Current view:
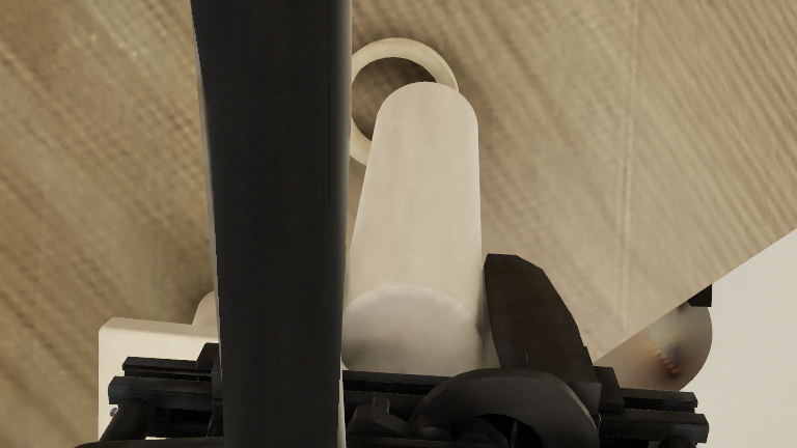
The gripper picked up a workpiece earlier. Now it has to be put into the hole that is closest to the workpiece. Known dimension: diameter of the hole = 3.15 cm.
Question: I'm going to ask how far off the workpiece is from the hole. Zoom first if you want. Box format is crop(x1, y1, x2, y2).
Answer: crop(180, 8, 620, 448)
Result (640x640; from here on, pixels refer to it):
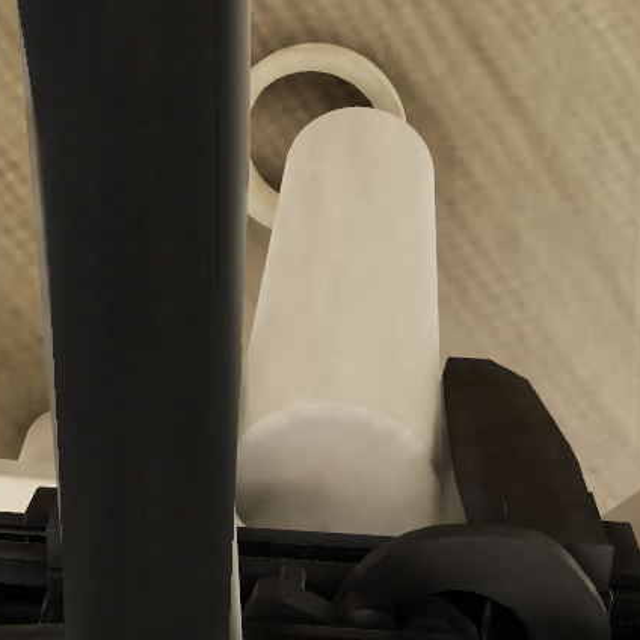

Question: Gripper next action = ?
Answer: Tilt the workpiece's rear end 17 degrees up in the image, pivoting on its leading end. Shift the workpiece 11.1 mm left and 2.3 mm up in the image. Then guide it straight in.

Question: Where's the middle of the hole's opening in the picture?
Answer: (311, 146)

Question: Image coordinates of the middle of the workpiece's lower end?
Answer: (359, 175)

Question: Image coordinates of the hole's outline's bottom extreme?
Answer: (311, 221)

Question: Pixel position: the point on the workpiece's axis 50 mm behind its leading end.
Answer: (341, 319)

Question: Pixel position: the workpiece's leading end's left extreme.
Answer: (285, 173)

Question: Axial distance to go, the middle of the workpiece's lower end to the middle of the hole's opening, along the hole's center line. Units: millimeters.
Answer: Hard to tell when looking along the axis: about 8 to 34 mm. A look from the side would help.

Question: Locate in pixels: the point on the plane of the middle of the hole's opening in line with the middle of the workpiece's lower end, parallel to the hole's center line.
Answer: (362, 157)

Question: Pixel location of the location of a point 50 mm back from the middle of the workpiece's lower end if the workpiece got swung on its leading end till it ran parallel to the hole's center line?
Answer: (348, 232)
